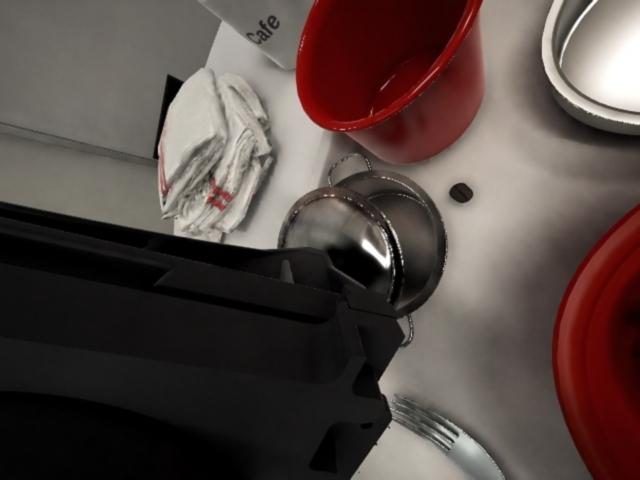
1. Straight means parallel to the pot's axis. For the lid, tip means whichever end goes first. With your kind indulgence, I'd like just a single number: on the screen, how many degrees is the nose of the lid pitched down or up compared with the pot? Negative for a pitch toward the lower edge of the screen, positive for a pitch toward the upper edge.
+6.7°
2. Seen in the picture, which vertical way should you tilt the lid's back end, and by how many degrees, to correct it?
Up, 6.7°
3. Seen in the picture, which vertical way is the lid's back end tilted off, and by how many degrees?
Down, 6.7°
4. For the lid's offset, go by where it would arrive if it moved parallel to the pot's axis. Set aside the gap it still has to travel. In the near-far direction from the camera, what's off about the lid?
It's too far from the camera.
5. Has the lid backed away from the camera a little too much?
Yes
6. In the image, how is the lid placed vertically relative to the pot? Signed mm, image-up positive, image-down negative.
-9.7 mm
